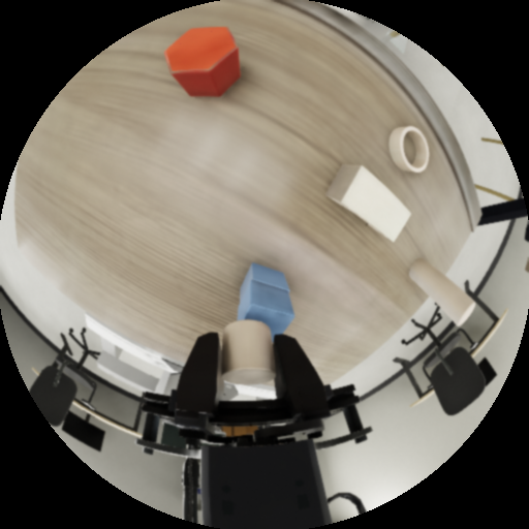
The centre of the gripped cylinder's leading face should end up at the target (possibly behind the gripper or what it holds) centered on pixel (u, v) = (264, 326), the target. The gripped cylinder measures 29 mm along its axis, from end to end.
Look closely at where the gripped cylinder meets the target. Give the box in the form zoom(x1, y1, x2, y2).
zoom(160, 270, 330, 440)
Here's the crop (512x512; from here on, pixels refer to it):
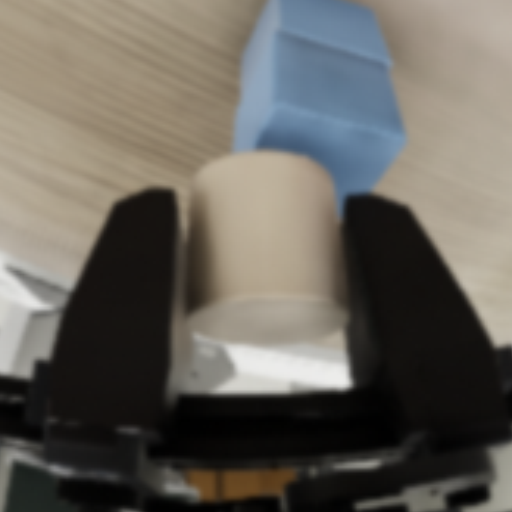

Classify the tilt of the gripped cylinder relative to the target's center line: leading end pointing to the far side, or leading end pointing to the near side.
near side

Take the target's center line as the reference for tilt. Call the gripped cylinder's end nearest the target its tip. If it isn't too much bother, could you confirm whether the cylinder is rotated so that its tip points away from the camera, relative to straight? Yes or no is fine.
No

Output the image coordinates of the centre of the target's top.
[316, 171]

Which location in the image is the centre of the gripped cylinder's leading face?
[262, 189]

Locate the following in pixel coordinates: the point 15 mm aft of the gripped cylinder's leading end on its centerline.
[264, 255]

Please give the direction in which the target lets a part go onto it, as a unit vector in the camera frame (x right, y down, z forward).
[-0.07, -0.48, 0.87]

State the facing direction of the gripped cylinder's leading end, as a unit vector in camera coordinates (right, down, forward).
[-0.09, -0.60, 0.79]

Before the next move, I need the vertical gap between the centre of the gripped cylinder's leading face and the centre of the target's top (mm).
4.6

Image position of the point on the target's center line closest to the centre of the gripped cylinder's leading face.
[318, 188]

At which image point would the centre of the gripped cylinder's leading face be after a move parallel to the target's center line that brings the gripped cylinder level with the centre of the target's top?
[261, 172]
